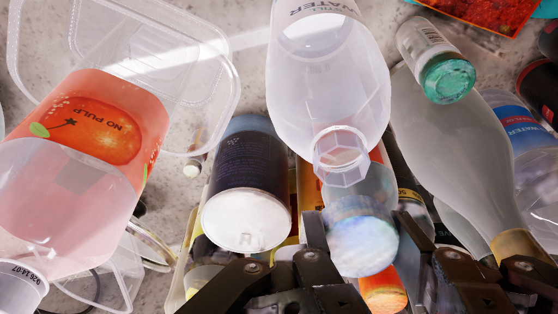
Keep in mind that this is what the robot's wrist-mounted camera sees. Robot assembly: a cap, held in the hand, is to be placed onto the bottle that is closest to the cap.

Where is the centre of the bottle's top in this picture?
x=342, y=167
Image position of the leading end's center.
x=353, y=226
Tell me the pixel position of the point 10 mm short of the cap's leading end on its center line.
x=357, y=241
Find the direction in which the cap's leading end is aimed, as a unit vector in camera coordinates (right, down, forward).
[0.00, -0.46, 0.89]
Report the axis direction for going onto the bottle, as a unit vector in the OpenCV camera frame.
[0.01, -0.60, 0.80]
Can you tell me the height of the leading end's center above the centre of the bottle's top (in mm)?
33.1 mm
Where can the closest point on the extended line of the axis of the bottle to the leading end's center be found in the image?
x=351, y=216
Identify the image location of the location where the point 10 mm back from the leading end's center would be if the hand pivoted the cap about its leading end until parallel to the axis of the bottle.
x=356, y=245
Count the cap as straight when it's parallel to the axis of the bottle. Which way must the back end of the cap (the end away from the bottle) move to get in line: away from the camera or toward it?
Away from the camera
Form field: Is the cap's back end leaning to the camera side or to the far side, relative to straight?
The back end leans 10° to the camera side.
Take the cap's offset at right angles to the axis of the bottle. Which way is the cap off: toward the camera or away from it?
Away from the camera, 6.2 mm.
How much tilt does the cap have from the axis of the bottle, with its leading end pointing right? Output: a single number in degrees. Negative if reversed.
-3
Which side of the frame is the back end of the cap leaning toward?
Right
